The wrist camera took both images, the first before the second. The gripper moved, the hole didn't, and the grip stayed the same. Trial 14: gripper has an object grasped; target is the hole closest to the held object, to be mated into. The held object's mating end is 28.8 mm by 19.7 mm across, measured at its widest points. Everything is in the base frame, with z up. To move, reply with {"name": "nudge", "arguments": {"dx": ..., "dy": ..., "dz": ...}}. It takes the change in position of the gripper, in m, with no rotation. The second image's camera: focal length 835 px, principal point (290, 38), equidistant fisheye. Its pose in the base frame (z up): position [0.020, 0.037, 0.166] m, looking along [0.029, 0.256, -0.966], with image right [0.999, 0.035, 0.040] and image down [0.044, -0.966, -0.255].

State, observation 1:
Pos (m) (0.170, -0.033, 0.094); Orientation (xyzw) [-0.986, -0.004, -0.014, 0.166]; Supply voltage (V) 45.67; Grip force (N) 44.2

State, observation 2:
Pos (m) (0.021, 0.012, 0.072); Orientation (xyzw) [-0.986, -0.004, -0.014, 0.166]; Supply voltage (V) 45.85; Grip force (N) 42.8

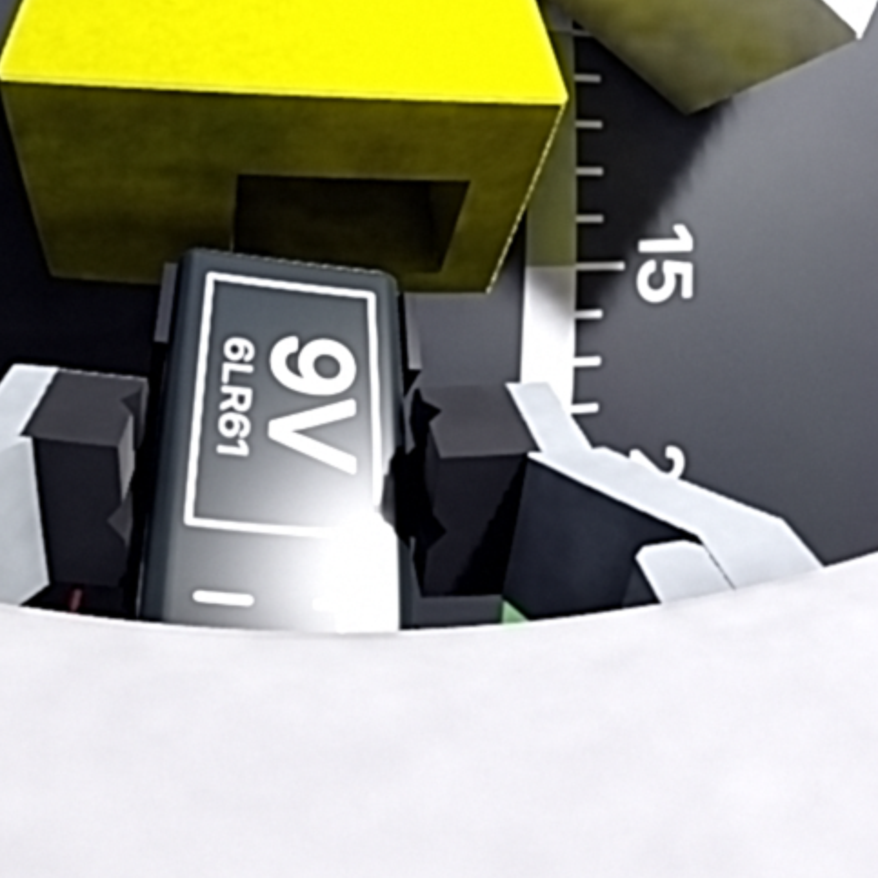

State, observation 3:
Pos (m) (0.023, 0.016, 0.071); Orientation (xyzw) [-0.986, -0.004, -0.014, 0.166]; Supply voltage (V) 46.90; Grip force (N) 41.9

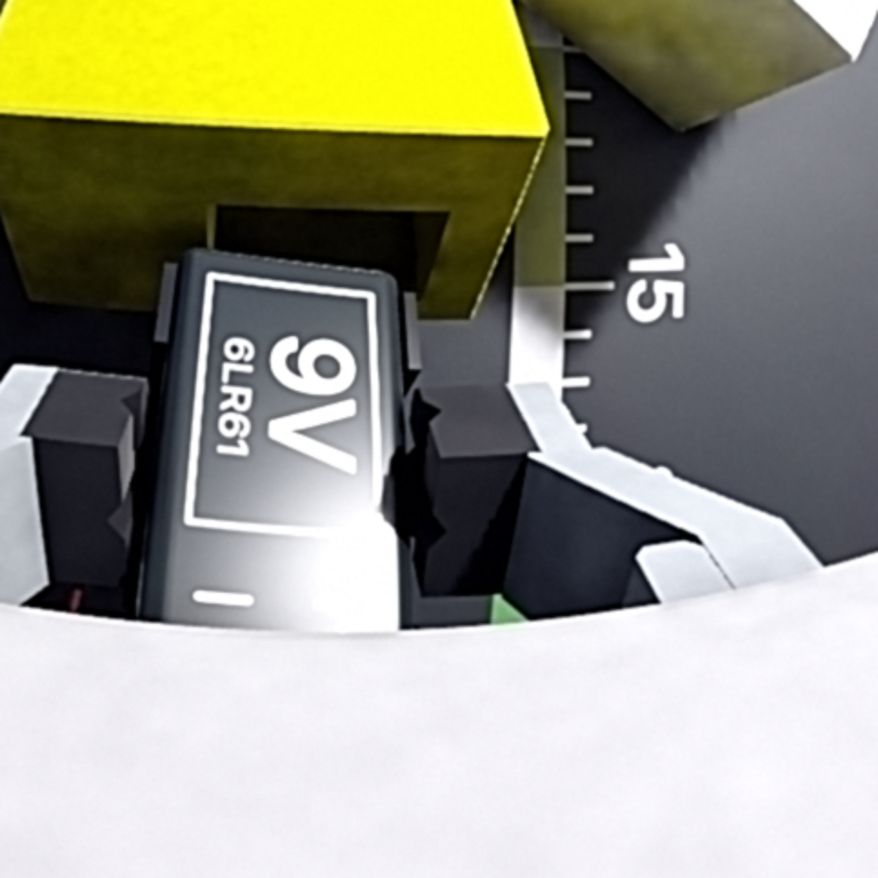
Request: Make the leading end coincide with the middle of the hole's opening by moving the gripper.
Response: {"name": "nudge", "arguments": {"dx": 0.006, "dy": 0.004, "dz": -0.006}}
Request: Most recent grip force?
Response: 41.9 N
